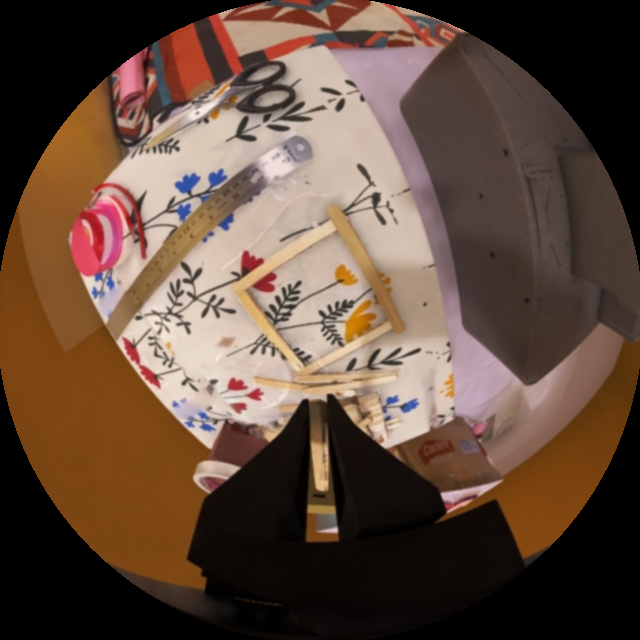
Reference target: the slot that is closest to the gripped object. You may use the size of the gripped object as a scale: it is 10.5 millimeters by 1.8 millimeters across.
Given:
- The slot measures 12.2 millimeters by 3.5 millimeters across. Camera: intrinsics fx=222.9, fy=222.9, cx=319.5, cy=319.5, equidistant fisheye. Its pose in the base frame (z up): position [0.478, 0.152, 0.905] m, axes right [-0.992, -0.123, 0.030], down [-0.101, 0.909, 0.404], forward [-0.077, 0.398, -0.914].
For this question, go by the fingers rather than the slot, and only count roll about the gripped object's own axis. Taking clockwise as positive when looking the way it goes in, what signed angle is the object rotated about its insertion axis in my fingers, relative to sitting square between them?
11°
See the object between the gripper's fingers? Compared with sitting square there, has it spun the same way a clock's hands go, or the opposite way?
It has spun the same way as a clock's hands, by 11°.
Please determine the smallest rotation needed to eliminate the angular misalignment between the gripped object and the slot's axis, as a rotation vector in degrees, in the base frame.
[2, 0, -9]
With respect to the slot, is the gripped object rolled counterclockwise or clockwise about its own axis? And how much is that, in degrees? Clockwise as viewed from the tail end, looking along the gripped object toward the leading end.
9° clockwise
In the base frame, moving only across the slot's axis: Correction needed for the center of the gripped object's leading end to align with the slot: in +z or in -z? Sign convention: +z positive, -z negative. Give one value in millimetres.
-6
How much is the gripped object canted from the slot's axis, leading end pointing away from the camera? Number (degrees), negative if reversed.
5
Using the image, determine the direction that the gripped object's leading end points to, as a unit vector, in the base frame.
[-0.15, 0.99, -0.03]
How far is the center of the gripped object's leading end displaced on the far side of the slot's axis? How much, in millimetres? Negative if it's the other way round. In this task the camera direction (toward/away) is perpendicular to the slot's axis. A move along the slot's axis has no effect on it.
-6
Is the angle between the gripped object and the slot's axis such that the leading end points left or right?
Right
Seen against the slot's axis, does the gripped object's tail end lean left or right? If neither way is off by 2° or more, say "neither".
Left
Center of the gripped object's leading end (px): [322, 490]
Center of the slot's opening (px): [319, 496]
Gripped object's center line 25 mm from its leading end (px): [321, 479]
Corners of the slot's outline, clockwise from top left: [313, 494], [325, 494], [325, 497], [313, 497]
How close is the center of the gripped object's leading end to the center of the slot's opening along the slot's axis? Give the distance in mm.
Hard to tell from this far: about 26 to 52 mm. A closer look would help.
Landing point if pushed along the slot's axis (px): [318, 500]
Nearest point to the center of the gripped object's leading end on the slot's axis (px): [323, 484]
